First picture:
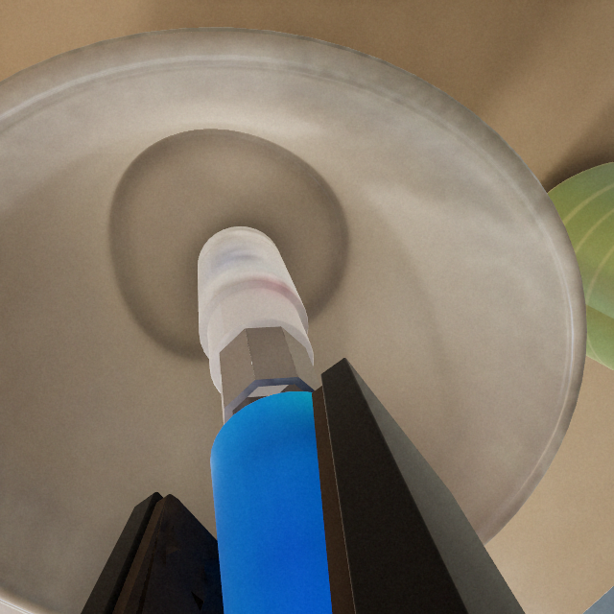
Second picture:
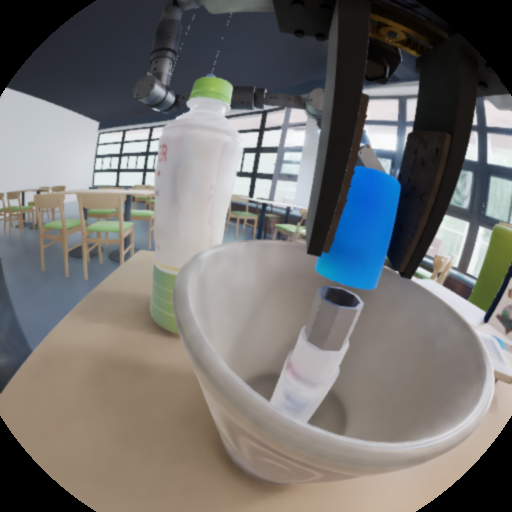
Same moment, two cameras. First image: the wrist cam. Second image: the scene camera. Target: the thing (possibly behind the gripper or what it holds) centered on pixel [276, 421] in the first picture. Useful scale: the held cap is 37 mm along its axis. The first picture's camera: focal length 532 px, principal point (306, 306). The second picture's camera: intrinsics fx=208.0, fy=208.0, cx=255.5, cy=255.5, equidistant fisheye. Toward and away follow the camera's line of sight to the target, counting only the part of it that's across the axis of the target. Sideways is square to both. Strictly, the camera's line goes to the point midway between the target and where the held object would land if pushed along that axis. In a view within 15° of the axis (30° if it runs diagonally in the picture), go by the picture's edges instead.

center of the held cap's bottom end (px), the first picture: (286, 450)
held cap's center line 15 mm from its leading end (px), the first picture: (306, 528)
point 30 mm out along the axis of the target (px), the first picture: (310, 567)
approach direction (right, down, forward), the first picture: [-0.19, -0.41, 0.89]
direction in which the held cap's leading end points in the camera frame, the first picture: [-0.22, -0.48, 0.85]
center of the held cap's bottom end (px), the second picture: (345, 277)
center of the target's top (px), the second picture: (340, 296)
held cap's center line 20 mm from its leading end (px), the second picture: (360, 223)
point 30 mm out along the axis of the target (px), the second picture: (363, 217)
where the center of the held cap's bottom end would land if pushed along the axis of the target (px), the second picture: (339, 296)
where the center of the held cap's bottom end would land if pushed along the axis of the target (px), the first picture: (278, 420)
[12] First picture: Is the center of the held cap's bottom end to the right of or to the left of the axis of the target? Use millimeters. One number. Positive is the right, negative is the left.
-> 0
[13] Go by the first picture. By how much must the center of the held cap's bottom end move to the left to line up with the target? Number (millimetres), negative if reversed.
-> 0
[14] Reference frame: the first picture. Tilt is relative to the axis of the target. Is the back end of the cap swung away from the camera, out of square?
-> Yes
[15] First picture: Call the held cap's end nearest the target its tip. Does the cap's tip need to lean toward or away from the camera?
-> It needs to lean away from the camera.
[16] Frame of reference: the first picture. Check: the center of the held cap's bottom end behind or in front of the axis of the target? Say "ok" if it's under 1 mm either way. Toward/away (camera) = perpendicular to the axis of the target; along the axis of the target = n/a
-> ok
